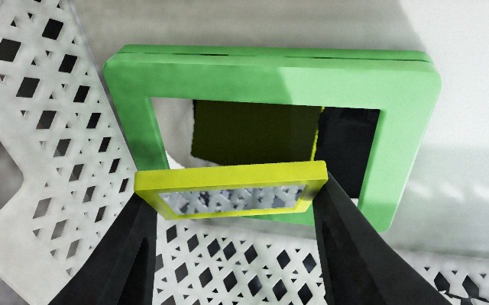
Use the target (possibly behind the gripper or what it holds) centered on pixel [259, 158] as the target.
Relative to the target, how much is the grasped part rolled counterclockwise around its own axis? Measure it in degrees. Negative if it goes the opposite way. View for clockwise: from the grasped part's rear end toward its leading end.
-4.7

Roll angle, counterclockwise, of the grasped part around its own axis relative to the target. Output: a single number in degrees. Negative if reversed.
-4.7

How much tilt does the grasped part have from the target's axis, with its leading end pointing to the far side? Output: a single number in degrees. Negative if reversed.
-24.2

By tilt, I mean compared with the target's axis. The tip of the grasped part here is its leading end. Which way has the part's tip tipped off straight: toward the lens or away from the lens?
Toward the lens, by 24.2°.

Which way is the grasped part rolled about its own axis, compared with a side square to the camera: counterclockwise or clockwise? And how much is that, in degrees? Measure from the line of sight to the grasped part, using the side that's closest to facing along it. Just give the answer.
1.4° counterclockwise
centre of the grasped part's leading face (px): (233, 186)
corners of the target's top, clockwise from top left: (95, 60), (450, 71), (389, 235), (150, 208)
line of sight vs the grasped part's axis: 72.8°
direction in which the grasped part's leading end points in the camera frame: [-0.06, -0.92, 0.39]
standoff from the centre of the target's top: 15.7 mm
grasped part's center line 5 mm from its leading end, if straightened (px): (229, 197)
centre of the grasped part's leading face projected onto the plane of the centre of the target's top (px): (242, 156)
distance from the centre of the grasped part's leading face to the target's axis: 6.7 mm
